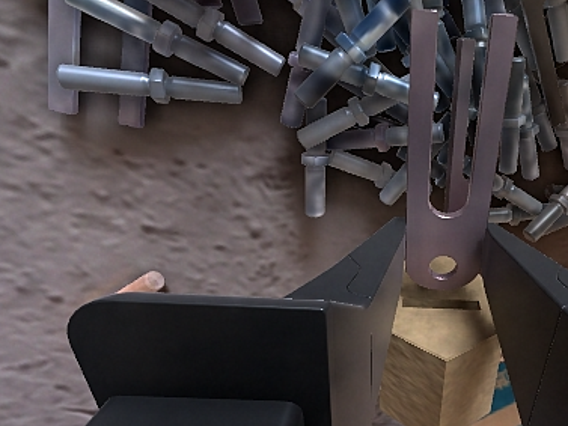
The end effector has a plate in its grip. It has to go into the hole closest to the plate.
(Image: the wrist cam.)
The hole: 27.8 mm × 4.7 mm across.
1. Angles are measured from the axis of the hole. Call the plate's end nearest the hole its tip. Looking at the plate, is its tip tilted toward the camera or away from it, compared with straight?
away

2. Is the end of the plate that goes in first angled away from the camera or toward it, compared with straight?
away

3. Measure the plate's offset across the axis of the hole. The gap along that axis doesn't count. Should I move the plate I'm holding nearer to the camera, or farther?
I should move it nearer.

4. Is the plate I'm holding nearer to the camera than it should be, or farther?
It's farther than it should be.

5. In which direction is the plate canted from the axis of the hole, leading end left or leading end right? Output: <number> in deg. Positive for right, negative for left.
0
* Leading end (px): [440, 287]
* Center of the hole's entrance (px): [441, 303]
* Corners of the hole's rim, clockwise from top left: [402, 297], [478, 300], [481, 310], [401, 307]
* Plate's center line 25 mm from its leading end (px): [445, 227]
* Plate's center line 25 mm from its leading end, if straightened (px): [446, 224]
